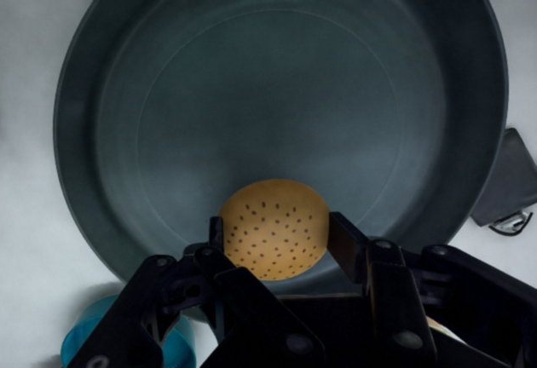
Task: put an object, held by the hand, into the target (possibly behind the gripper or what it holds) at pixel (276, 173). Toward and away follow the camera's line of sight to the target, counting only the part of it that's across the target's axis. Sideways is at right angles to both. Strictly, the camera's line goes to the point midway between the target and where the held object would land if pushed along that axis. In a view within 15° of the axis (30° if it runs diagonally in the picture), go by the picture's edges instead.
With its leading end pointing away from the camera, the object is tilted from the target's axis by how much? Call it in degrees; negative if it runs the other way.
-4
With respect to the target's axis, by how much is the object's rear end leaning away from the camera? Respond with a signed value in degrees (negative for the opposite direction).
+4
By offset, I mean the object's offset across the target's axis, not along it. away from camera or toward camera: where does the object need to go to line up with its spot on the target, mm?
toward camera, 28 mm
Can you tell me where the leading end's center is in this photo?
(271,226)
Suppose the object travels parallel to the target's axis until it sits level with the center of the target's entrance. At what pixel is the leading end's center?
(269,222)
